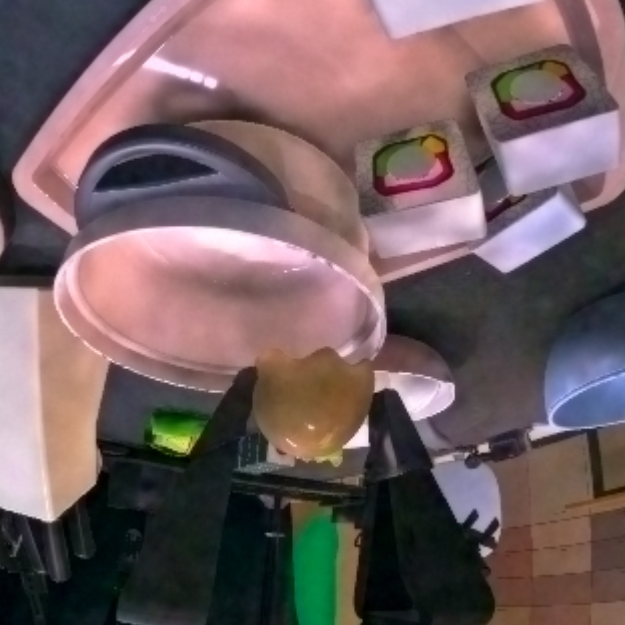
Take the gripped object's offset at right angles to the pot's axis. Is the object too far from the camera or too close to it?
Too close to the camera, by 3 mm.

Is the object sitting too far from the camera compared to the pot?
No

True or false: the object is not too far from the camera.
True

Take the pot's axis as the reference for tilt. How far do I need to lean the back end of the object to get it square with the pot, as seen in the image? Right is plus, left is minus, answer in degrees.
7°

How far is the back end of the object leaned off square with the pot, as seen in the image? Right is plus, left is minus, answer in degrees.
-7°

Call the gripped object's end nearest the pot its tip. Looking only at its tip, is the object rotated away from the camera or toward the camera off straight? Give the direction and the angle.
Toward the camera, 4°

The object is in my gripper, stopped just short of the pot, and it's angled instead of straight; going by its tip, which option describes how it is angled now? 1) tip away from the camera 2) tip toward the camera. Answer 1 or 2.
2

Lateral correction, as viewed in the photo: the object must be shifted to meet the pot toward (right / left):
Left
